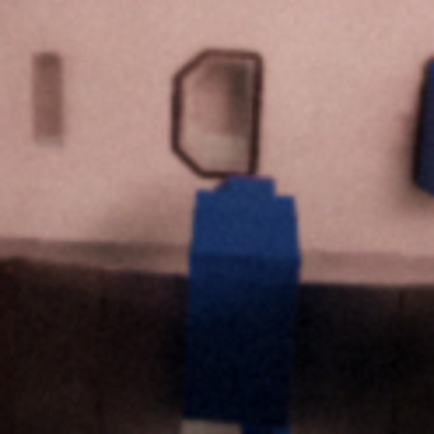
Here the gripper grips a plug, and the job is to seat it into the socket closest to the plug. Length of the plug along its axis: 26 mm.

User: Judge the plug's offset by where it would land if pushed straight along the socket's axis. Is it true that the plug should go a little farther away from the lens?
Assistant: No

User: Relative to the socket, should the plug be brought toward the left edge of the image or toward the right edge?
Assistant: It should be brought toward the left edge.

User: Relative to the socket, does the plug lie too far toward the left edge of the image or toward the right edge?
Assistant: It lies too far toward the right edge.

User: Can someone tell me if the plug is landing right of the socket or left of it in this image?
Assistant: It's landing right of it.

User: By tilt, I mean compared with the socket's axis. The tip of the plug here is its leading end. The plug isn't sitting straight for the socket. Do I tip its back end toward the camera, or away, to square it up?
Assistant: Away

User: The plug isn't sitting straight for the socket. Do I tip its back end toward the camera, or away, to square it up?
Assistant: Away

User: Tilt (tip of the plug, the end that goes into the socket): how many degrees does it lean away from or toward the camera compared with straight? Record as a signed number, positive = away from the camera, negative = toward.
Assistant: 5°
